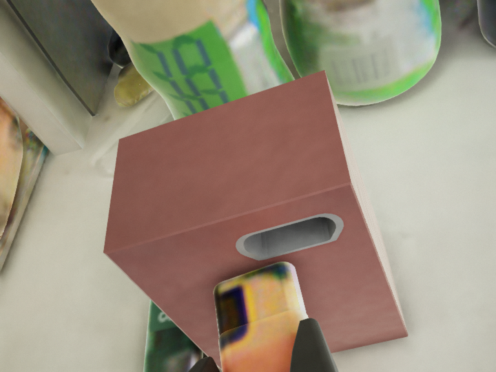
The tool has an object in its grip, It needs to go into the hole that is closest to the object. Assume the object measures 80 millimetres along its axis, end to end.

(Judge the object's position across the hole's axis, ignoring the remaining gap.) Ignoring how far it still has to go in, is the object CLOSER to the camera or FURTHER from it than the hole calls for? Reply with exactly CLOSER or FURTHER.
FURTHER
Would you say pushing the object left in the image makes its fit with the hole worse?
Yes
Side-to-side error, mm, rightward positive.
-9.9 mm
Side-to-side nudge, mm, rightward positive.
9.9 mm
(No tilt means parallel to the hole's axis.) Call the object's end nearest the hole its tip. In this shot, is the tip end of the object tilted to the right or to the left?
It's tilted to the left.
